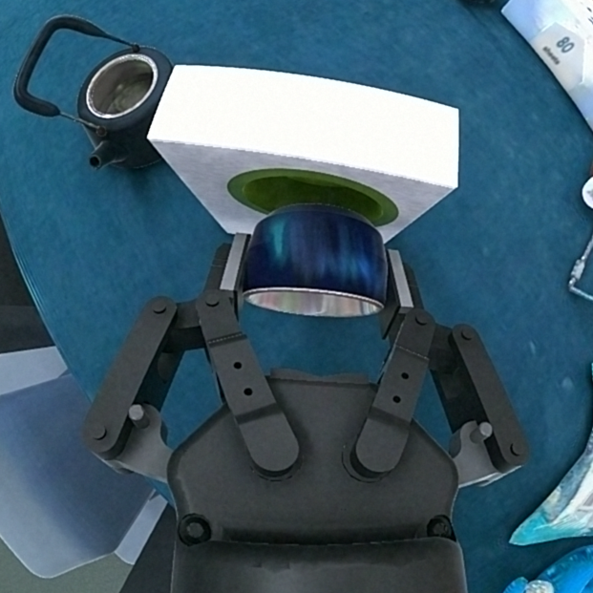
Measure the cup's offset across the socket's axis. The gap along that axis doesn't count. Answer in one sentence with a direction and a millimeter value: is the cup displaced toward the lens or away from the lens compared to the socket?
It is displaced 3.1 mm away from the lens.
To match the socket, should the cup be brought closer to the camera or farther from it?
Closer
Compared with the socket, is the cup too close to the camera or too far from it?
Too far
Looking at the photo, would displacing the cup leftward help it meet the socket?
Yes
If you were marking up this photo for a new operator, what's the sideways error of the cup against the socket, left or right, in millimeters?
Right, 5.0 mm
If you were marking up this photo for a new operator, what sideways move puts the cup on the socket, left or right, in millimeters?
Left, 5.0 mm
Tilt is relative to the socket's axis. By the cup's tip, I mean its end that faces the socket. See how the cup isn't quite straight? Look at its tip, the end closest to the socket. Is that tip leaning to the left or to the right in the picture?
Left
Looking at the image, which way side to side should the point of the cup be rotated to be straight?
Right
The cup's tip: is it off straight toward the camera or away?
Away, by 8°.
